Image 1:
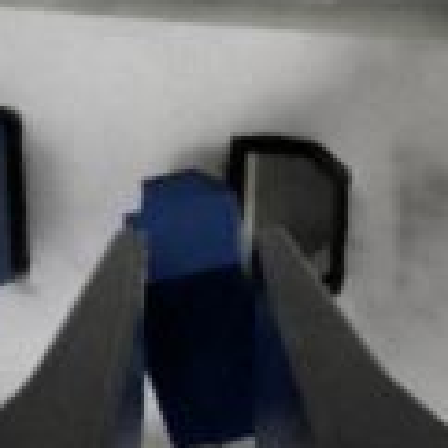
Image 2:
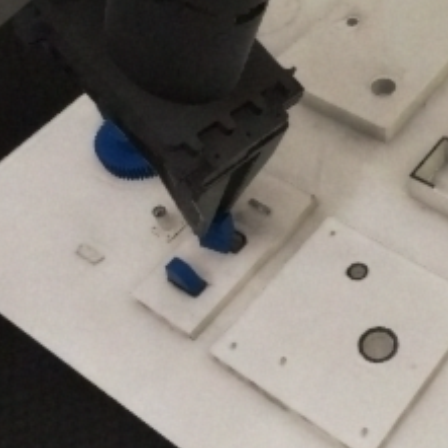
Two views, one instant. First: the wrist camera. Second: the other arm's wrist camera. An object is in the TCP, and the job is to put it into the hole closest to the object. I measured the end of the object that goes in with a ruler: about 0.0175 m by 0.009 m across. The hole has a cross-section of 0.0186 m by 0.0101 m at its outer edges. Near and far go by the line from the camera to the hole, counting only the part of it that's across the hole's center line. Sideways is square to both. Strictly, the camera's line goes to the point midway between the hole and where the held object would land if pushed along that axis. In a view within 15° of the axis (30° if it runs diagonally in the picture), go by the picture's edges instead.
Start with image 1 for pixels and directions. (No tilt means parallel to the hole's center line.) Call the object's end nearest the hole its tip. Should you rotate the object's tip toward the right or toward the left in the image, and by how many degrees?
Toward the right, 11°
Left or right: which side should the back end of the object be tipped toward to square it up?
Left
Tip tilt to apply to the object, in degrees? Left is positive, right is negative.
-11°
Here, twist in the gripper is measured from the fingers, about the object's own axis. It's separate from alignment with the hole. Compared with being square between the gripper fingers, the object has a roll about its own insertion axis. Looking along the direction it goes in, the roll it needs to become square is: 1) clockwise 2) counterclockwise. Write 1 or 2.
1
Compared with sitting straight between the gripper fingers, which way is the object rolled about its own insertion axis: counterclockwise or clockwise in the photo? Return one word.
counterclockwise
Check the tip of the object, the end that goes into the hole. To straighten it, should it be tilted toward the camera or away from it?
Toward the camera
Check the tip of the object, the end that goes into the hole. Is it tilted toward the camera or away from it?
Away from it
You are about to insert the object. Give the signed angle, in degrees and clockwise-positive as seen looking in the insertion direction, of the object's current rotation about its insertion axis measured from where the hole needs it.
-16°
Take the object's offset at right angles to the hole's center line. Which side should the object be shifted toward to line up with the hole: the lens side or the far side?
the lens side
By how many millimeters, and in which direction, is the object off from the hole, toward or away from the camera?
2.3 mm away from the camera
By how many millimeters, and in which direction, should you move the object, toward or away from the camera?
2.3 mm toward the camera
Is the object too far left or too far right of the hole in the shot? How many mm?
Left, 8.9 mm
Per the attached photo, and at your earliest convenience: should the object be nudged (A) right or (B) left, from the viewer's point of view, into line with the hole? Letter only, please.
A
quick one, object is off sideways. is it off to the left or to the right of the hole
to the left
